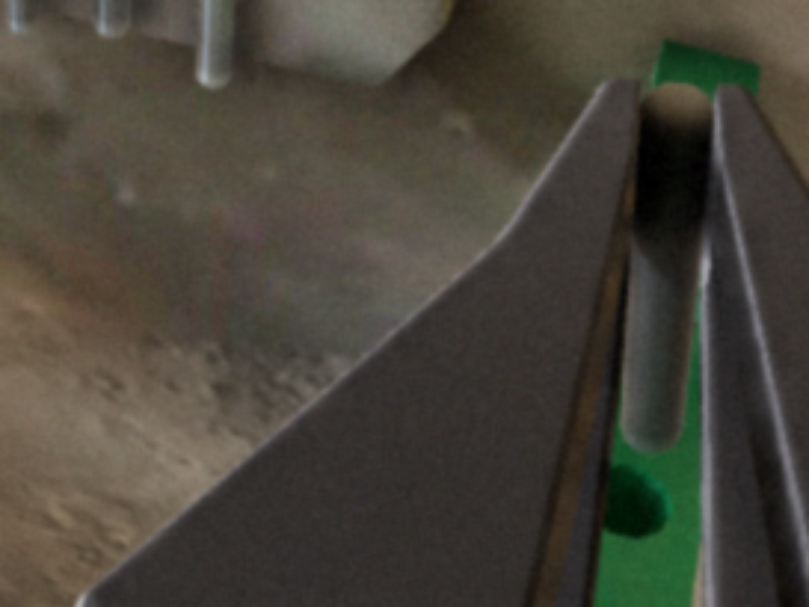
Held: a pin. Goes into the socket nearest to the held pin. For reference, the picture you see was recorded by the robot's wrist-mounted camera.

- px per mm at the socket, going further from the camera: 6.1
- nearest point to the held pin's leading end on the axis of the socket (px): (655, 435)
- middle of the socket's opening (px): (629, 501)

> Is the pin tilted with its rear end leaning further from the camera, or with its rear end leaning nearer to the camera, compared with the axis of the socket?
nearer
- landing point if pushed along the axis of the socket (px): (624, 501)
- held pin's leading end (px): (651, 435)
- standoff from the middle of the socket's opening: 15.2 mm

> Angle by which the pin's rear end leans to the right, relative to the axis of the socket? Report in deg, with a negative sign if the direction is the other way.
-9.0

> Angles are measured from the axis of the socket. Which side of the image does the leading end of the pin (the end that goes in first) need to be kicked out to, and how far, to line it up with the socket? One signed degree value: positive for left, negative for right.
9.0°
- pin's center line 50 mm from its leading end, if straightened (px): (769, 126)
